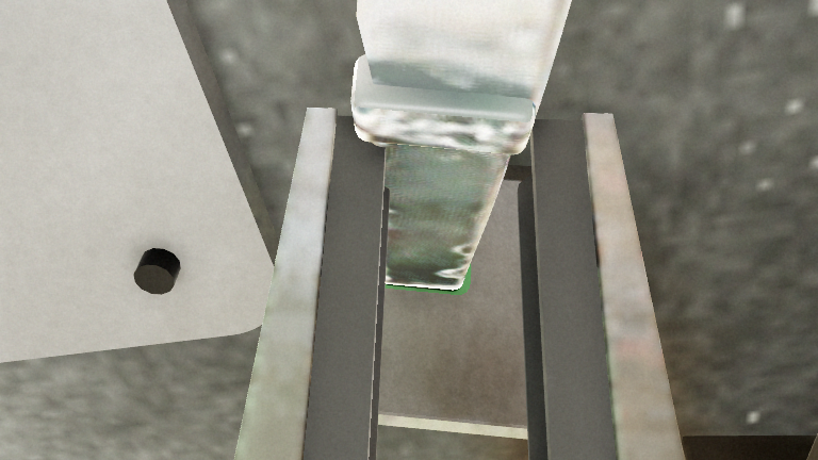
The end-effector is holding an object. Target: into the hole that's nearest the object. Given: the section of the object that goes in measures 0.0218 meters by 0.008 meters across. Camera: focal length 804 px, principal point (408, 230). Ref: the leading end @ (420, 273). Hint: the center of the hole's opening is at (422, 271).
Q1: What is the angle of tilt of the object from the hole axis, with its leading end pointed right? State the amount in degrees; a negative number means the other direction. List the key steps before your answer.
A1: Leading end at (420, 273)
50 mm back along its center line: (429, 211)
If it were straight, that would be at (426, 211)
The difference has a component of 2.6 px right
At about 5.17 px/mm, that's 2.6 / 5.17 = 0.5 mm
Its rear end leans asin(0.5 / 50) = 1° that way, so its leading end points left
Answer: -1
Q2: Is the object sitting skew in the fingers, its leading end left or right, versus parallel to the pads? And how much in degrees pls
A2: 2° left
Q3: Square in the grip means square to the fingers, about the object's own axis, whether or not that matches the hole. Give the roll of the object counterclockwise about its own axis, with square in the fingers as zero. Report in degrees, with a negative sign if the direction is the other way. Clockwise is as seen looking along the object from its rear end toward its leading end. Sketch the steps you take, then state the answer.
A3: Across its leading end, its midline runs from (379, 270) to (462, 277)
Square in the fingers, that would run from (379, 272) to (462, 275)
So it's rolled about 3° clockwise
Answer: -3
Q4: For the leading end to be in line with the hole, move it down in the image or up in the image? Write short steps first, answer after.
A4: Leading end at (420, 273), hole at (422, 271)
Gap along the axis ≈ 25.1 mm
Pushed straight in, it lands at (418, 295)
Its miss has a component of 23.8 px down in the image
Scale that way ≈ 3.43 px/mm
Offset = 23.8 / 3.43 = 6.9 mm
Answer: up
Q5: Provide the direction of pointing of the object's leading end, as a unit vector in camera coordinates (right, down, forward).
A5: [-0.02, 0.29, 0.96]
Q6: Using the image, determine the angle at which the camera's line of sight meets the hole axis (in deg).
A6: 14
